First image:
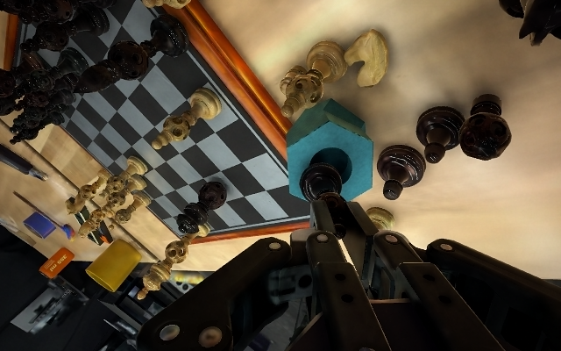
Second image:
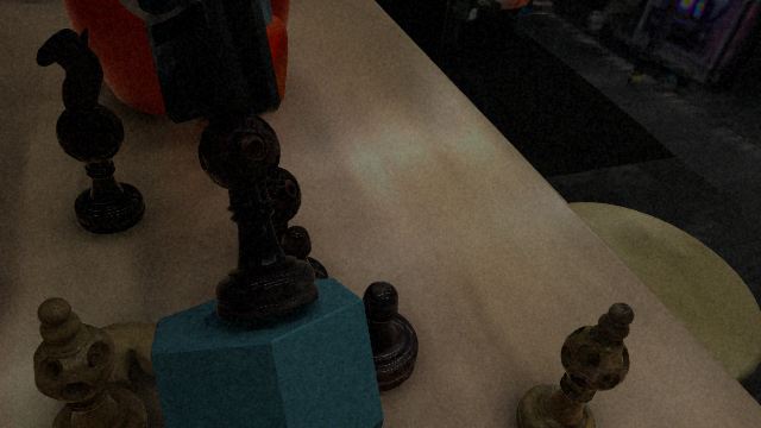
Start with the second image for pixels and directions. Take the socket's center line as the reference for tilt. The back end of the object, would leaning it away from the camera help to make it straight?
No
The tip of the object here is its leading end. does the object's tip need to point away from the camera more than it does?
yes
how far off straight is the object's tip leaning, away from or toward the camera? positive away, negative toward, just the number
-1.7°
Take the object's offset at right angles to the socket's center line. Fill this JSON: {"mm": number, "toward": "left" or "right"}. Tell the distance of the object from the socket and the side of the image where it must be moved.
{"mm": 4, "toward": "left"}
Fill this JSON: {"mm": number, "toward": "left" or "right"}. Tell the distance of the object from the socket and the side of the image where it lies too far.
{"mm": 4, "toward": "right"}
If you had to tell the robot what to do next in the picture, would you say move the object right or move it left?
I'd say move it left.
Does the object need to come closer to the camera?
No.
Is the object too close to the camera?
Yes.
